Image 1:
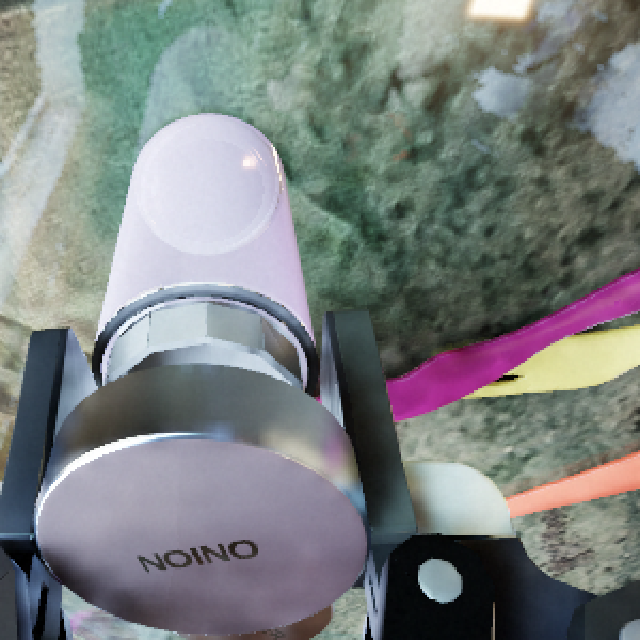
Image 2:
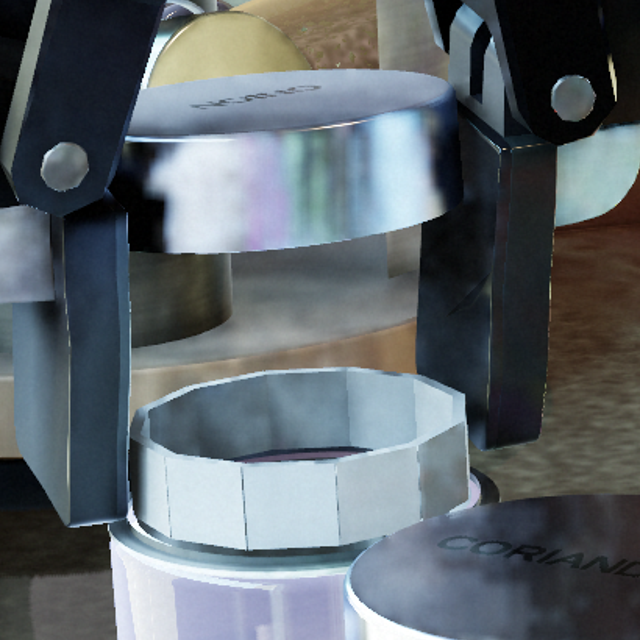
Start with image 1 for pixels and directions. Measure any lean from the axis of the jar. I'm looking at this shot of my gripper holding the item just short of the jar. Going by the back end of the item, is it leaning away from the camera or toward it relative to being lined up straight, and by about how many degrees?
Toward the camera, 3°

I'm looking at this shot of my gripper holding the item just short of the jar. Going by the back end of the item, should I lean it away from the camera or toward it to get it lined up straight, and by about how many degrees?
Away from the camera, 3°

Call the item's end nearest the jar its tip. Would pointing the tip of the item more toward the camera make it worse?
No

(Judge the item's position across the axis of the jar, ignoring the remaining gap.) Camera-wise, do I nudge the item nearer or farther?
farther

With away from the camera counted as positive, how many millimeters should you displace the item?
9.4 mm
